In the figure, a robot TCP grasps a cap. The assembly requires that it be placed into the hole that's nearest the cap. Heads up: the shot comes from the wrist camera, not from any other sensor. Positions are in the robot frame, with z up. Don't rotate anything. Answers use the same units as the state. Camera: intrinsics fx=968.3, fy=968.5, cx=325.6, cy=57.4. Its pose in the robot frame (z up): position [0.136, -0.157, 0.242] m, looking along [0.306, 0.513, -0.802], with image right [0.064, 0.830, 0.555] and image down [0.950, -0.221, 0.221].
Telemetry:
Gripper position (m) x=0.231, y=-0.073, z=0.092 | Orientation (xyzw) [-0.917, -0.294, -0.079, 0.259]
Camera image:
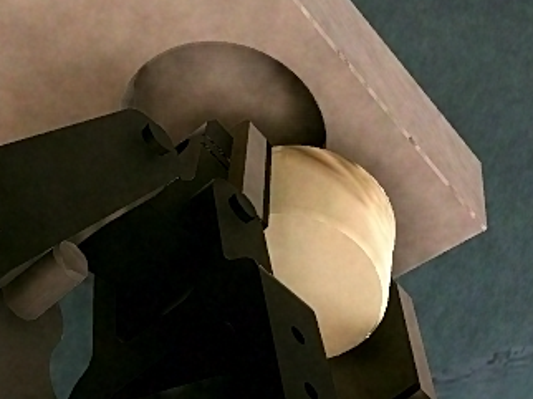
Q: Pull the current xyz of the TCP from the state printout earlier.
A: x=0.231, y=-0.073, z=0.092

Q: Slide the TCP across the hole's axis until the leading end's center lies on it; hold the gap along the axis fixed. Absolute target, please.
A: x=0.212, y=-0.086, z=0.085
